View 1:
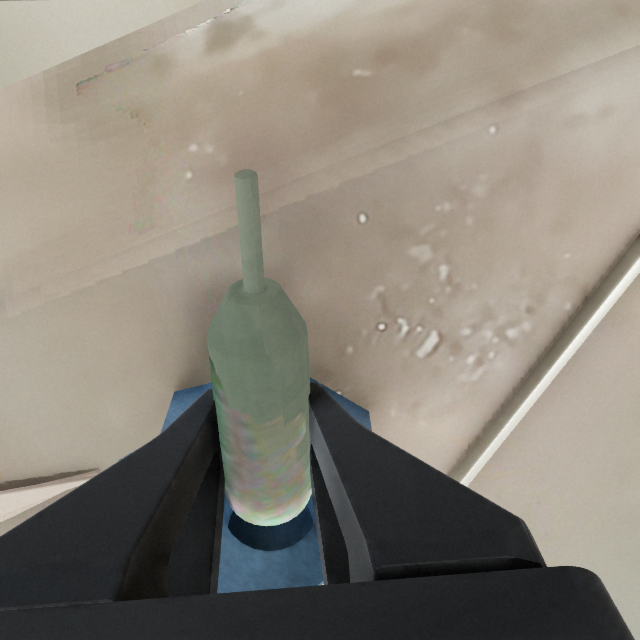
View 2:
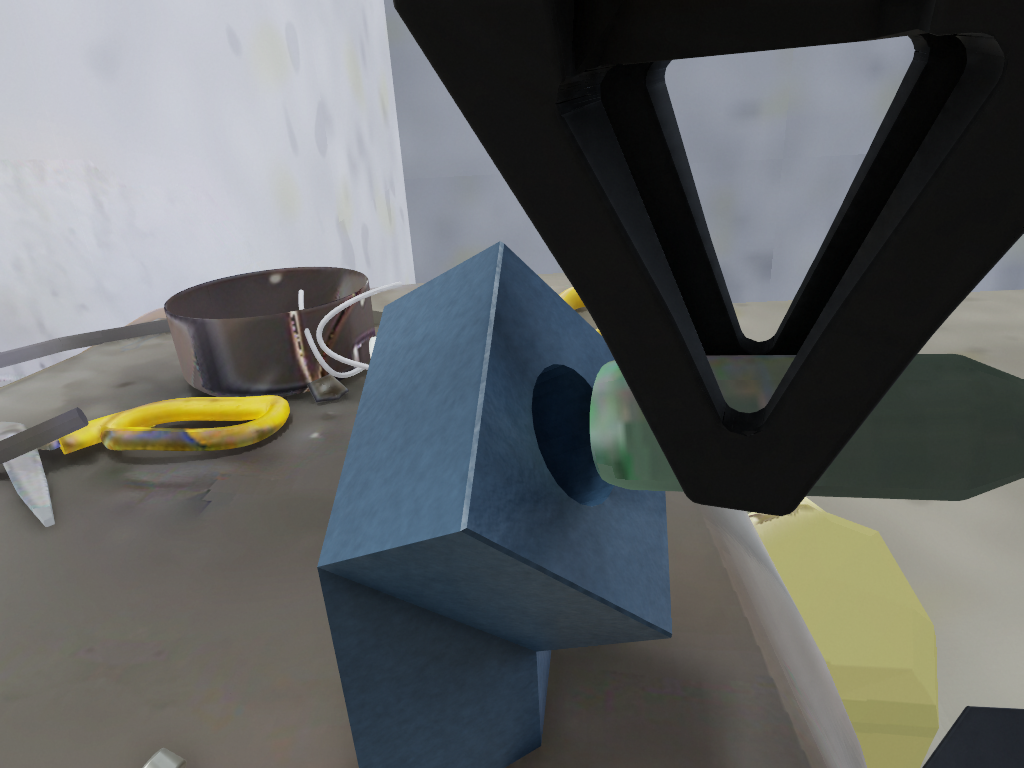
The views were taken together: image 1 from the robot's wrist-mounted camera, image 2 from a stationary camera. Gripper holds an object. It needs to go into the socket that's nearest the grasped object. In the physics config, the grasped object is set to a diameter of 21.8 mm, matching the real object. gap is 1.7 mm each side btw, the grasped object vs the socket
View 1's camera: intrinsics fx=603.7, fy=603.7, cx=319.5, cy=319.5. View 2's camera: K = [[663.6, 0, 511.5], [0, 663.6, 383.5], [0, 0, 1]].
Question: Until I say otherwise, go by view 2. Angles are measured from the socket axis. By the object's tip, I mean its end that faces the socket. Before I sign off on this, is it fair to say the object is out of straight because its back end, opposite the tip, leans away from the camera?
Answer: Yes

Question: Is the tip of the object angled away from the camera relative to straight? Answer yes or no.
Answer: no

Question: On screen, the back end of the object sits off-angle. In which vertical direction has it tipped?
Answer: Down

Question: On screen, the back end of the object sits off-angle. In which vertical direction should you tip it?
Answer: Up
